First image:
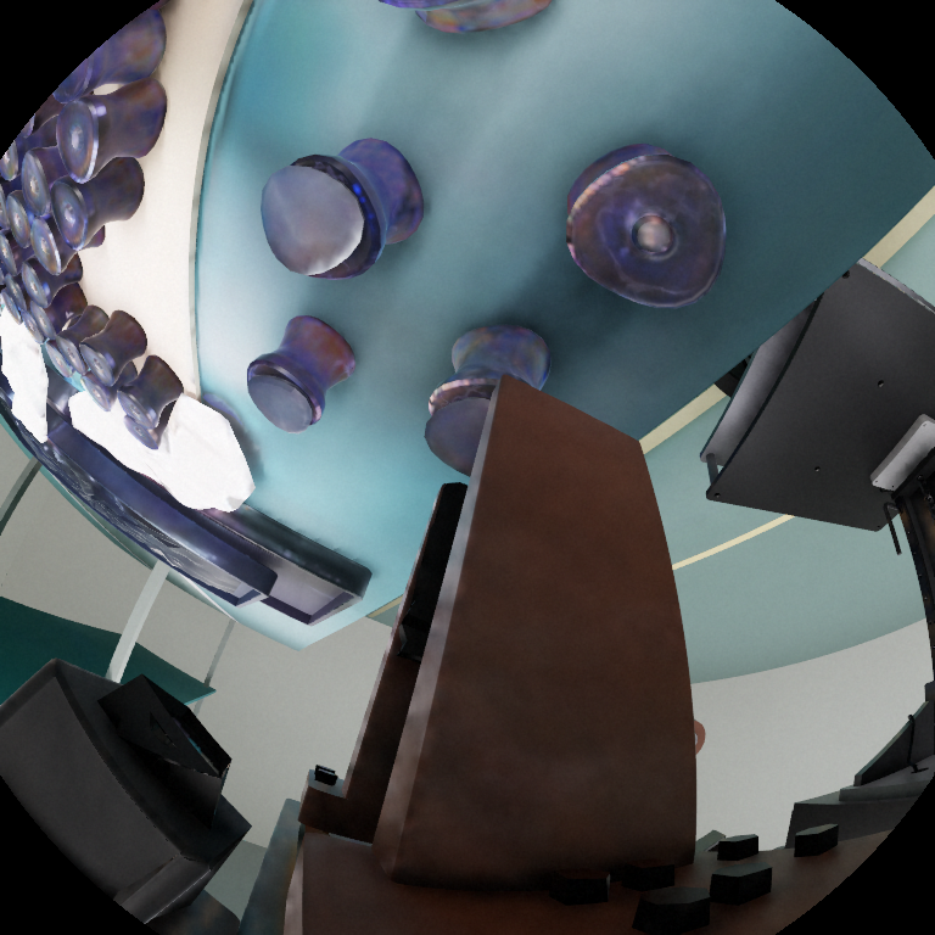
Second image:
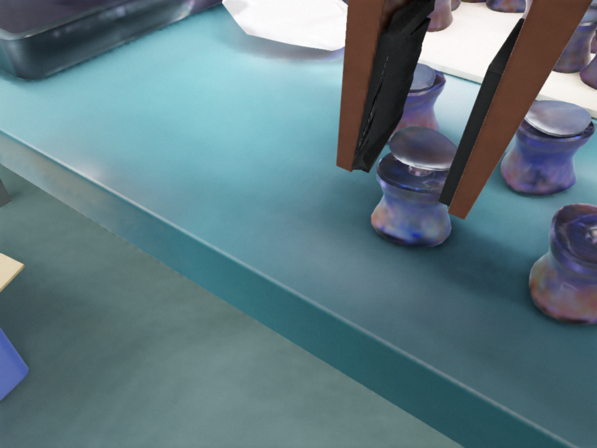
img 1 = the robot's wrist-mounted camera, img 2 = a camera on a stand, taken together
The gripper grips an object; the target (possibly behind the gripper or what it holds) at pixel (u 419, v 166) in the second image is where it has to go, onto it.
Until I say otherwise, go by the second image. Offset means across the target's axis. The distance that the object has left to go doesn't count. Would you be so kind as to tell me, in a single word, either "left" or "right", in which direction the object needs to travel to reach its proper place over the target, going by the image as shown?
left
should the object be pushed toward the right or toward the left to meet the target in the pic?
toward the left
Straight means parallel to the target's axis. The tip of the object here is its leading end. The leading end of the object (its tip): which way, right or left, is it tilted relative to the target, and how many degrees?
Left, 9°
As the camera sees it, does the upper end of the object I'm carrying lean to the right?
Yes
